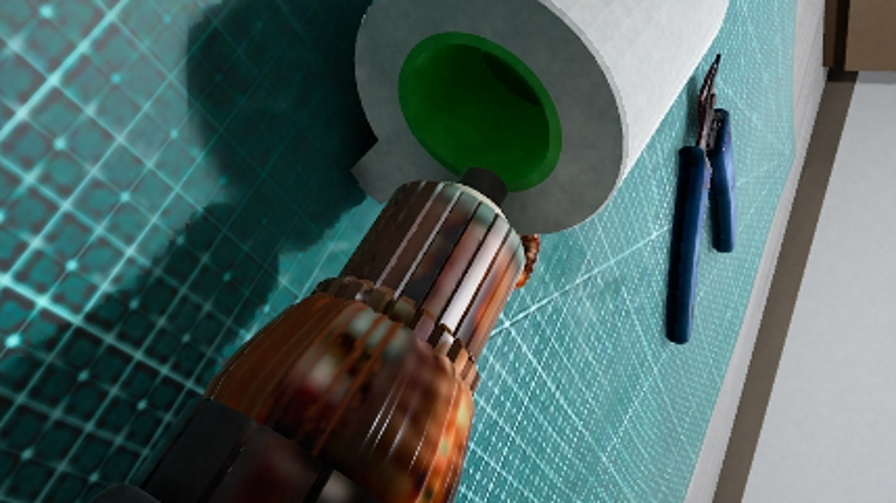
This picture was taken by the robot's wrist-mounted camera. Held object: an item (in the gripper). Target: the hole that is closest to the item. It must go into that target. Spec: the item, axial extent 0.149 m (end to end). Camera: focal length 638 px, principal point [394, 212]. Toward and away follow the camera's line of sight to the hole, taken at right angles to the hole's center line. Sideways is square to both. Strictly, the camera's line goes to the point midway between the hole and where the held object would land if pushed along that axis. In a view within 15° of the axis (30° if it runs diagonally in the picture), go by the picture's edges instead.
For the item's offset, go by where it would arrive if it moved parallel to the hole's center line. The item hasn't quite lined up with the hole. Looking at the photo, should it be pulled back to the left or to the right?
It should be pulled back to the left.

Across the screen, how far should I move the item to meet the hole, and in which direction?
6.8 mm to the left

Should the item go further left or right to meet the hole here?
left

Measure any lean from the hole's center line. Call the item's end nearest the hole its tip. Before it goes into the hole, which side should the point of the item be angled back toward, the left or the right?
It should be angled back toward the right.

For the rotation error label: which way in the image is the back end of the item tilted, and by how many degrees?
Right, 8°

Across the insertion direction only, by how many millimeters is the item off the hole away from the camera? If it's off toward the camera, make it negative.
+6.5 mm

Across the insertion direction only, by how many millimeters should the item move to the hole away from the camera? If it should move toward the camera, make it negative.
-6.5 mm

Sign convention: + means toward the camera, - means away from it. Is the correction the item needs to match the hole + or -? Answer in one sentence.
The correction is +.

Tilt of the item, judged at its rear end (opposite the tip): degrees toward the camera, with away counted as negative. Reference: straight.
-5°
